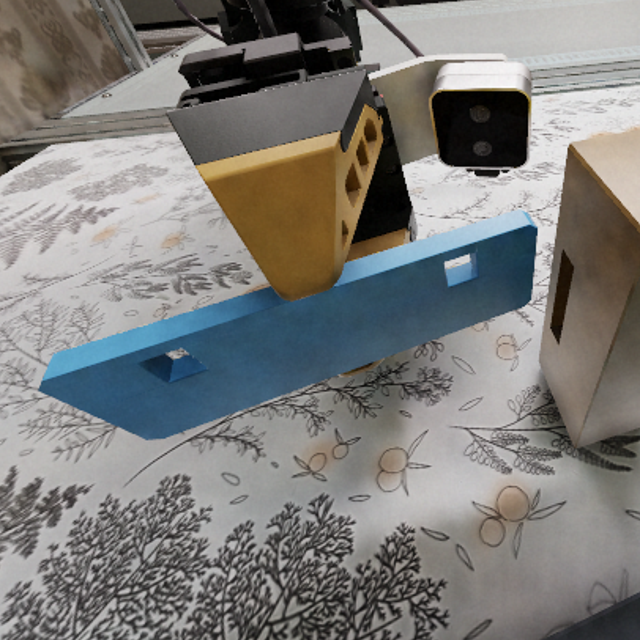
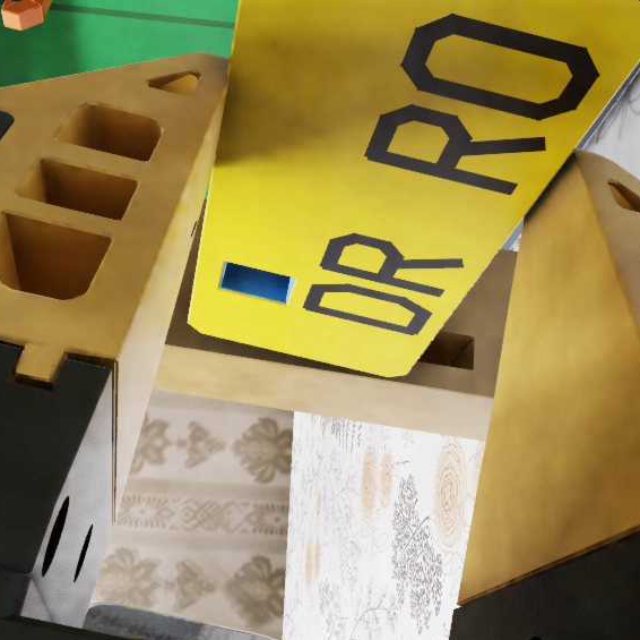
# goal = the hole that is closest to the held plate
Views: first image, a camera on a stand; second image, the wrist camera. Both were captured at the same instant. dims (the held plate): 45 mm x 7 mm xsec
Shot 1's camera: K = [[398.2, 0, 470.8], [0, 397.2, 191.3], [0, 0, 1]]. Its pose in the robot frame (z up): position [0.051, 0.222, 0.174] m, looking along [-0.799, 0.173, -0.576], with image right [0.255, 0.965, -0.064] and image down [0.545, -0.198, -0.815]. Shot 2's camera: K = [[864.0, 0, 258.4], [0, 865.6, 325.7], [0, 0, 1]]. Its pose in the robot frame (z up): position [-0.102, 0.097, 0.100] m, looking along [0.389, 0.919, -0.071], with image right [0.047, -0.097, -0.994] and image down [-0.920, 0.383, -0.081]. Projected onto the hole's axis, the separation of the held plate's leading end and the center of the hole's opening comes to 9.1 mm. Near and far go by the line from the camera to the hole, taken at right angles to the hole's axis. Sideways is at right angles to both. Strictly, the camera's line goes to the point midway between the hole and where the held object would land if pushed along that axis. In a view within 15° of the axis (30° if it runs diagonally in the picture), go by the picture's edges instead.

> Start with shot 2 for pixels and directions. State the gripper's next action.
Swing the held plate's back end 5.0 degrees closer to the camera, pivoting on its leading end. Roll it 3.5 degrees counterclockwise, as seen from its back end. Move the held plate 0.013 m right and 0.012 m farther from the camera. Then guide it straight in.
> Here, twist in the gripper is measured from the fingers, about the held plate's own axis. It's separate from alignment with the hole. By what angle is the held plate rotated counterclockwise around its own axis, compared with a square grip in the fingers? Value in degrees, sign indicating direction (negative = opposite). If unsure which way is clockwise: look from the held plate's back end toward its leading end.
-0.1
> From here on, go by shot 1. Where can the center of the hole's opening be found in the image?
[560, 301]
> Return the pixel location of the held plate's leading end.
[530, 259]
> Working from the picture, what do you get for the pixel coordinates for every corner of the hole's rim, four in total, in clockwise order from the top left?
[562, 248], [574, 267], [558, 346], [550, 327]
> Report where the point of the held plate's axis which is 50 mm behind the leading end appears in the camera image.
[379, 311]
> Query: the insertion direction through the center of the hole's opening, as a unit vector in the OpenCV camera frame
[0.96, -0.20, 0.17]
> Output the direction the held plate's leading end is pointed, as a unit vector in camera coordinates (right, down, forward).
[0.94, -0.28, 0.21]
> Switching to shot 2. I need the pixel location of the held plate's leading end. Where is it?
[297, 340]
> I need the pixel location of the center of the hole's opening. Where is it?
[370, 336]
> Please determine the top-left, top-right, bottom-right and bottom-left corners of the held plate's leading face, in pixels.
[200, 302], [399, 349], [395, 379], [193, 332]
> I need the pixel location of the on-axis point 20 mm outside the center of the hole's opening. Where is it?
[392, 298]
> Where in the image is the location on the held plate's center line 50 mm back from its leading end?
[358, 198]
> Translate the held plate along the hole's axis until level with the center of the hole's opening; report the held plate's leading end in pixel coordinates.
[291, 356]
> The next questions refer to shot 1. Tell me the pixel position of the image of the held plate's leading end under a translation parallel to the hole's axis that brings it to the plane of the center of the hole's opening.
[556, 253]
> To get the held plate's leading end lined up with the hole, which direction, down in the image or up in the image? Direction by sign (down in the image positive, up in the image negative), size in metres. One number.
0.016
